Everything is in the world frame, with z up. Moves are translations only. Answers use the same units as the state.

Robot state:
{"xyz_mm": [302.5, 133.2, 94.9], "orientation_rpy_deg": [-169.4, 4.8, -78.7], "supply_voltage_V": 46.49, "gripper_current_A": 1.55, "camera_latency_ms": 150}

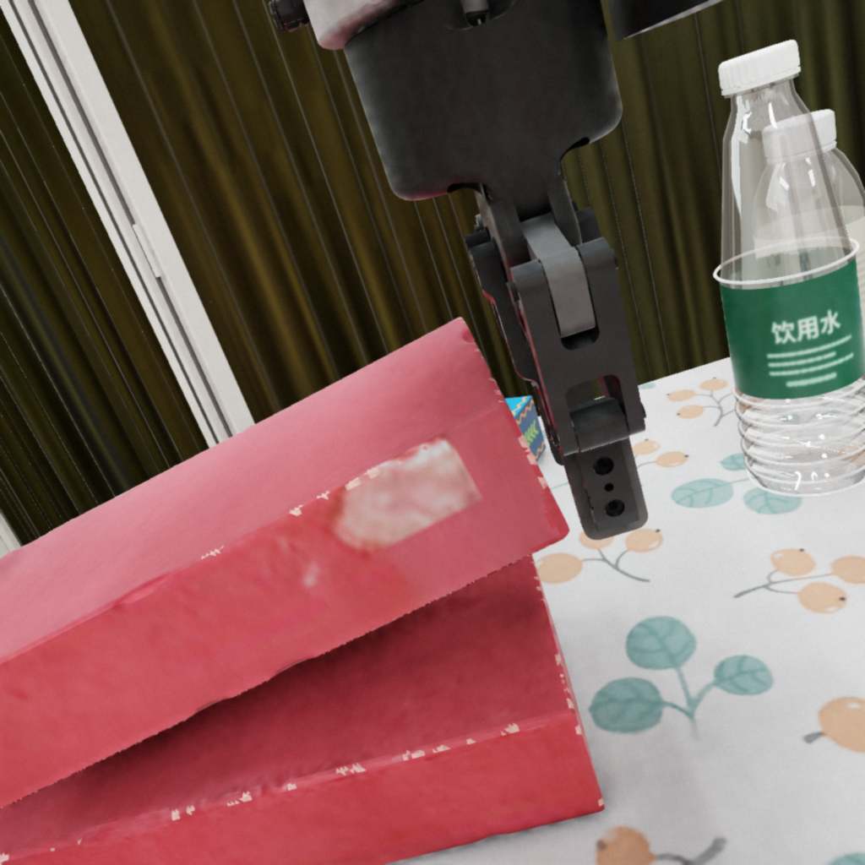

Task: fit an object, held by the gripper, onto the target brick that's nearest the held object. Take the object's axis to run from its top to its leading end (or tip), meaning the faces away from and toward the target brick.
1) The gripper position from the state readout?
[302.5, 133.2, 94.9]
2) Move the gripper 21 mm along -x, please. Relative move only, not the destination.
[-21.0, 0.0, 0.0]
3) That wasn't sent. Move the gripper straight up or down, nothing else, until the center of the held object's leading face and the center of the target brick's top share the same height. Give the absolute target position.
[302.5, 133.2, 51.0]
